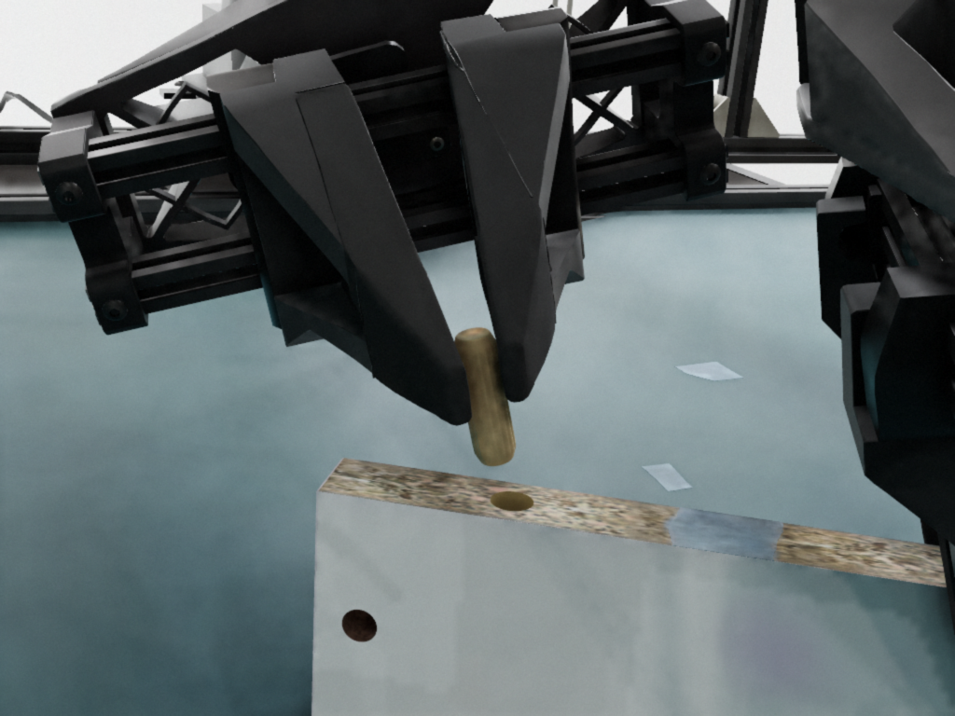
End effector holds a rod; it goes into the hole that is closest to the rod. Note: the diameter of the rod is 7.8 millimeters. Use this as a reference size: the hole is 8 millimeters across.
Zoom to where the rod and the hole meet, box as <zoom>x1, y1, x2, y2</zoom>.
<zoom>300, 300, 580, 580</zoom>
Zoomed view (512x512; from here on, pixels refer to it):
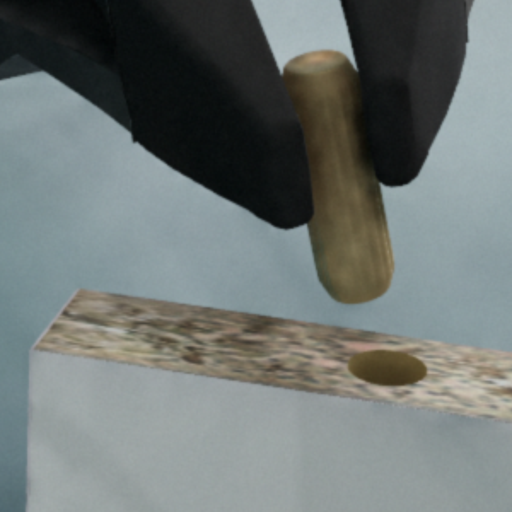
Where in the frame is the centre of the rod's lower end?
(360, 290)
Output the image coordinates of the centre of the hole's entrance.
(387, 368)
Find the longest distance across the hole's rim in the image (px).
81 px
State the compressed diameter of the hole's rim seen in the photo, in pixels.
36 px
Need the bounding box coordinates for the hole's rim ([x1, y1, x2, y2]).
[346, 350, 427, 387]
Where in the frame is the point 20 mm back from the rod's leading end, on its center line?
(324, 106)
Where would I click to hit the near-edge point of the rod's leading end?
(359, 307)
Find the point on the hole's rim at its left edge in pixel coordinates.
(346, 364)
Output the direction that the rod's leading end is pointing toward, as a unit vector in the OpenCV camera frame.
[0.18, 0.91, 0.37]
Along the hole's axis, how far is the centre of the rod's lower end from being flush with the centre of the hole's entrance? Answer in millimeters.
8 mm
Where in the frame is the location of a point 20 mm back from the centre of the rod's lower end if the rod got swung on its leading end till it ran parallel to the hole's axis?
(377, 102)
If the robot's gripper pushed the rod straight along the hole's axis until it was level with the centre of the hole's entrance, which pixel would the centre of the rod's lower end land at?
(354, 360)
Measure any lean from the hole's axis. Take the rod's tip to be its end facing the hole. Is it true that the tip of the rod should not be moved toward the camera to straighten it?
No
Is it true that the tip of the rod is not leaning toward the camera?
Yes
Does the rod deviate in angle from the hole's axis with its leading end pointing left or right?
right
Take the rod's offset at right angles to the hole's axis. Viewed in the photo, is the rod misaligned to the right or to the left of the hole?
Left
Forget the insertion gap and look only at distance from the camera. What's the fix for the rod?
Move it toward the camera.
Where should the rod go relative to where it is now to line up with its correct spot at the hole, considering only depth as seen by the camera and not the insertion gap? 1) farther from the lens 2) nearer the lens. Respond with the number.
2
